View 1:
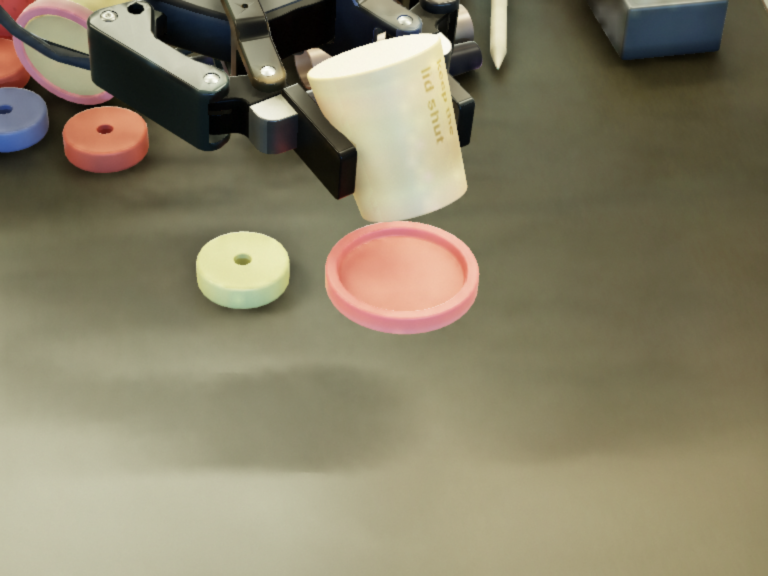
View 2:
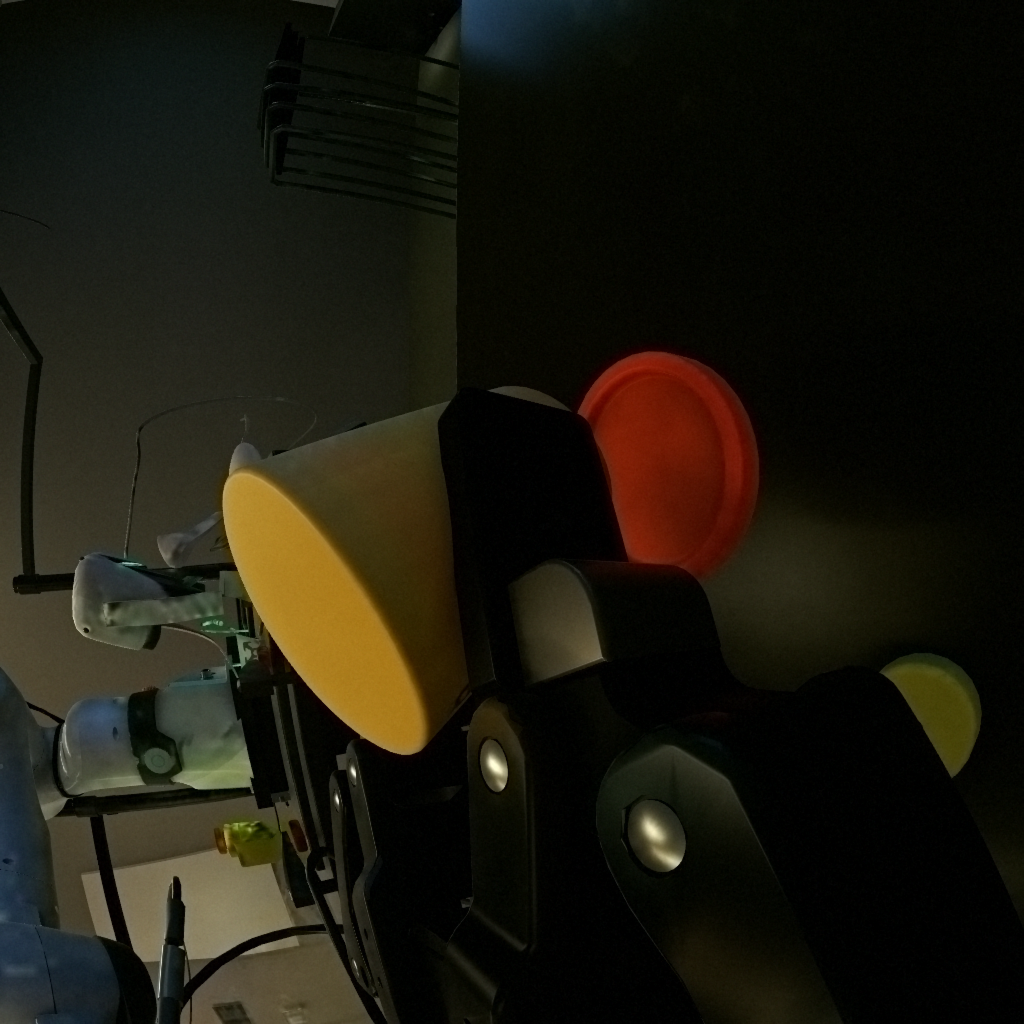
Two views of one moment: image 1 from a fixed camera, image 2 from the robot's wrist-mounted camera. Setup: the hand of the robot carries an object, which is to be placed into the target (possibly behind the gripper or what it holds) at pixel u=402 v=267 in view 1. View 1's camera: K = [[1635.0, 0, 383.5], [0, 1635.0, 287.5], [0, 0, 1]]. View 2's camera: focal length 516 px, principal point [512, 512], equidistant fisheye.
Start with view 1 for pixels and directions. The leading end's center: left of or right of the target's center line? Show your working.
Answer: Leading end at [414, 201], target at [402, 267]
Gap along the axis ≈ 28.1 mm
Pushed straight in, it lands at [411, 265]
Its miss has a component of 8.9 px right
Scale that way ≈ 2.84 px/mm
Offset = 8.9 / 2.84 = 3.1 mm
=> Right

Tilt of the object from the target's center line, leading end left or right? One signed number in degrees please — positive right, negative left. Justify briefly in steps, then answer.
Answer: Leading end at [414, 201]
50 mm back along its center line: [375, 62]
If it were straight, that would be at [421, 78]
The difference has a component of 47.4 px left
At about 3.06 px/mm, that's 47.4 / 3.06 = 15.5 mm
Its tail end leans asin(15.5 / 50) = 18° that way, so its leading end points right
=> +18

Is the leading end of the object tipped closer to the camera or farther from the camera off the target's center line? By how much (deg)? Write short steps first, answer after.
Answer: If it were straight, the object would be seen about 53° from end-on
It's seen about 74° from end-on
Its tail end leans 74 - 53 = 21° farther from the camera, so its leading end points closer to the camera
=> Closer, 21°

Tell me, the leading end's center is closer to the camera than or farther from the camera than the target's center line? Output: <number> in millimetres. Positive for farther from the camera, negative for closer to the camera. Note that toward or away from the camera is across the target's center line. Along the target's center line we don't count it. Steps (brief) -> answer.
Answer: View 1: leading end at [414, 201], target at [402, 267]
View 2: leading end at [528, 478], target at [640, 470]
Let g be the gap along the axis, d the offset away from view 1's camera, and s the offset to the right in view 1
s ≈ 3.1 mm
In view 1 it looks 22.6 mm out along the axis: 0.77 g + 0.64 d = 22.6
In view 2 it looks 1.3 mm across the axis (down is positive): 1.0 d - 0.1 s = 1.3
Solving: g = 28.0 mm, d = 1.6 mm
=> +1.6
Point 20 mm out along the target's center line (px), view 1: [404, 222]
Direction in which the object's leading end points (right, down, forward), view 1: [0.27, 0.91, 0.32]
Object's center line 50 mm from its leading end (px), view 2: [318, 616]
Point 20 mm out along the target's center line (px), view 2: [571, 470]
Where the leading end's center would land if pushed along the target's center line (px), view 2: [629, 476]

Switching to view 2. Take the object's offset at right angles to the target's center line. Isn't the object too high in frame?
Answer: No

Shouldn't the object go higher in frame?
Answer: Yes
